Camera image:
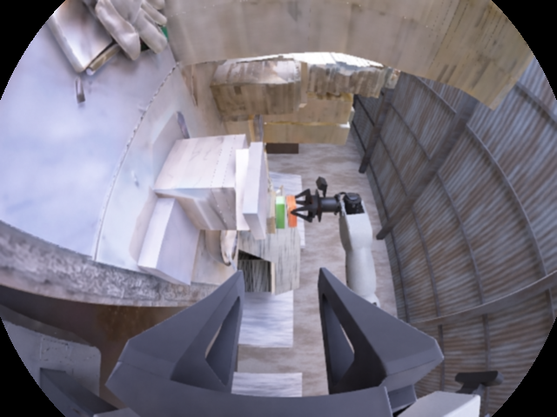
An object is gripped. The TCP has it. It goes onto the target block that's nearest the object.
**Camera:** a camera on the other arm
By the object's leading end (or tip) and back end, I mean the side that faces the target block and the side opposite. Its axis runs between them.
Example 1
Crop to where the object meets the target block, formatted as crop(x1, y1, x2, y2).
crop(240, 160, 340, 260)
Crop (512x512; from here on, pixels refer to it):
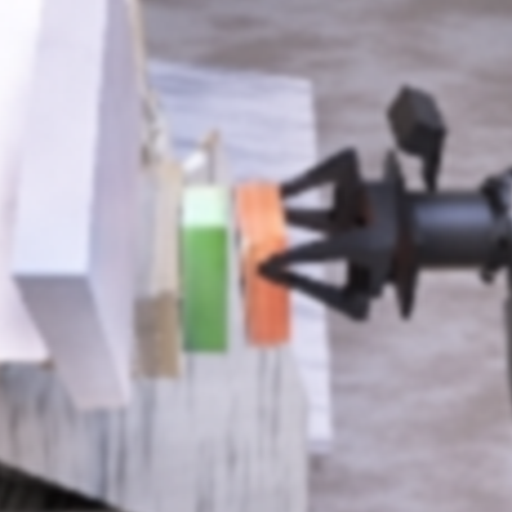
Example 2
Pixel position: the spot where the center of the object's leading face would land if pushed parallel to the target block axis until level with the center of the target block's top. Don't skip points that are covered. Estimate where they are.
(228, 267)
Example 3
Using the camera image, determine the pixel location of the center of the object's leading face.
(240, 267)
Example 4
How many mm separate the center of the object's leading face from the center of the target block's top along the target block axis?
Unclear at this size: roughly 0 to 65 mm. A closer look would help.
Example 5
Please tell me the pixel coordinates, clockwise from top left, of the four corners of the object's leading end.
(232, 184), (238, 243), (248, 347), (241, 287)
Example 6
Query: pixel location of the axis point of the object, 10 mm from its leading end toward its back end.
(254, 265)
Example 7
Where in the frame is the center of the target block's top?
(228, 269)
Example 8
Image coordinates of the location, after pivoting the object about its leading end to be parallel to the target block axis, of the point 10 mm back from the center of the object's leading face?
(254, 267)
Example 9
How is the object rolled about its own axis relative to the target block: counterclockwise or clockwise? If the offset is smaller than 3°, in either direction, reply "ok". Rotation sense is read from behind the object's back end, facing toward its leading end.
Counterclockwise
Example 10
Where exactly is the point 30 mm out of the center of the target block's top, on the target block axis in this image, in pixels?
(274, 269)
